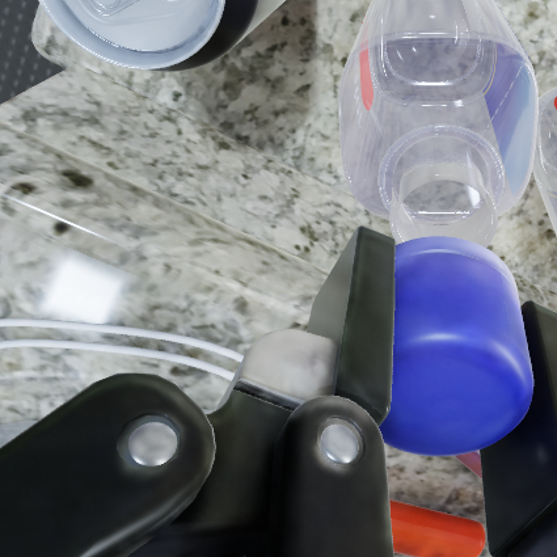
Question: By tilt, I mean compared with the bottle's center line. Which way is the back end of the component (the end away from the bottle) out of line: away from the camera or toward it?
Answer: Away from the camera
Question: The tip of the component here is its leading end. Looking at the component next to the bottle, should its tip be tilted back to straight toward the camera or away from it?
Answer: Its tip should be tilted back away from the camera.
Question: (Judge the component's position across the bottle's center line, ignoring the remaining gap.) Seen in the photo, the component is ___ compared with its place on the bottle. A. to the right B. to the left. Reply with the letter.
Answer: B
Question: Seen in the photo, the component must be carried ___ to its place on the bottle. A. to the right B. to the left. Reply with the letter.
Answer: A
